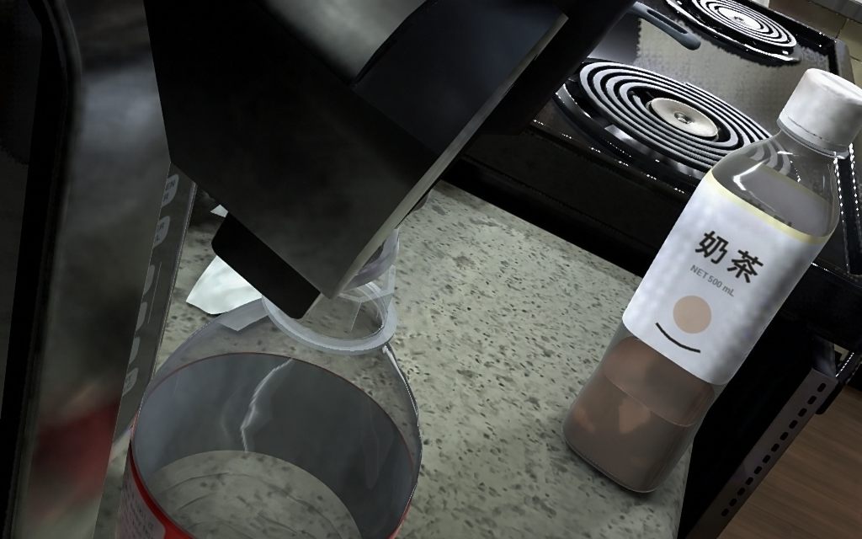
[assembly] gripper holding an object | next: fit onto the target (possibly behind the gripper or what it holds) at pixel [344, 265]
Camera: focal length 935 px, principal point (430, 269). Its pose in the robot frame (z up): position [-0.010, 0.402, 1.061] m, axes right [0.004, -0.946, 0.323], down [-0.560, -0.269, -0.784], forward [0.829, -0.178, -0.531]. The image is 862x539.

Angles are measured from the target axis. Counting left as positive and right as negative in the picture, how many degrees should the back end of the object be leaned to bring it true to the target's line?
-16°
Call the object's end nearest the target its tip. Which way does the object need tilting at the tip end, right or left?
Left
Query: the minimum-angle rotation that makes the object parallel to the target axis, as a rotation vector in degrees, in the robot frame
[17, 9, 0]
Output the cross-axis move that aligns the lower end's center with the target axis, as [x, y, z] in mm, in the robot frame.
[3.8, -5.0, 0.0]
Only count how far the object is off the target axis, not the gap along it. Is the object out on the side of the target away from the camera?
No
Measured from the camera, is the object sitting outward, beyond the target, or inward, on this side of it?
Inward
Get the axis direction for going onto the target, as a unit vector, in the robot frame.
[0.00, 0.00, -1.00]
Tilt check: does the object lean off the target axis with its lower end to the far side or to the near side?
Far side
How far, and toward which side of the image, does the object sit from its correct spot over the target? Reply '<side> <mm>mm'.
left 5mm
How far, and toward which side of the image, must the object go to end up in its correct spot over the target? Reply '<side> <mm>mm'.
right 5mm
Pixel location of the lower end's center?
(327, 245)
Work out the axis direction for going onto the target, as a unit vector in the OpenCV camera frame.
[-0.32, 0.78, 0.53]
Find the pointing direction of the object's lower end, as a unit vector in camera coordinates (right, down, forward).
[-0.03, 0.73, 0.68]
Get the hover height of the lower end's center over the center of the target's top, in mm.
6
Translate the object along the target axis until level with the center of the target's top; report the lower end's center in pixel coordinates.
(319, 268)
